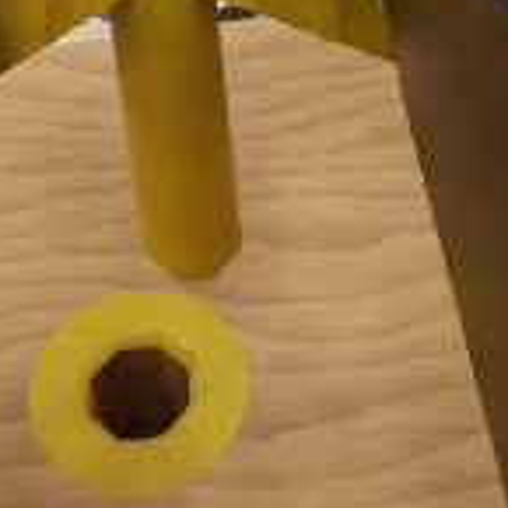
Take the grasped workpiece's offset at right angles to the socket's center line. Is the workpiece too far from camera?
Yes
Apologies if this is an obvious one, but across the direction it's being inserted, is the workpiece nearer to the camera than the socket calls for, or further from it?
further
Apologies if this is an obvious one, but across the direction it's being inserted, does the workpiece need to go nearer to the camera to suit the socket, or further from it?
nearer
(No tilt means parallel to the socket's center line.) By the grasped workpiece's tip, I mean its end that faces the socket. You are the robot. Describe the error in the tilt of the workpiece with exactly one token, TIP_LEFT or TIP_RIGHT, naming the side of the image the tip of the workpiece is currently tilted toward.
TIP_LEFT
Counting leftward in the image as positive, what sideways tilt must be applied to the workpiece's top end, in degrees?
4°
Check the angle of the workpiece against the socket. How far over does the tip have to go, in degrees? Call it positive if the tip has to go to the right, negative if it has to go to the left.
+4°
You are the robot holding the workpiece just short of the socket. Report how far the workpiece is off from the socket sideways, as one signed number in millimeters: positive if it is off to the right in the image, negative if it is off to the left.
+9.2 mm
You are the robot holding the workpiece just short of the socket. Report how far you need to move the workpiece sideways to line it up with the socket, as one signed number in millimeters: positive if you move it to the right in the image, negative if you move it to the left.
-9.2 mm
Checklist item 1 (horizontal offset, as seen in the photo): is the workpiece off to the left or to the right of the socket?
Right
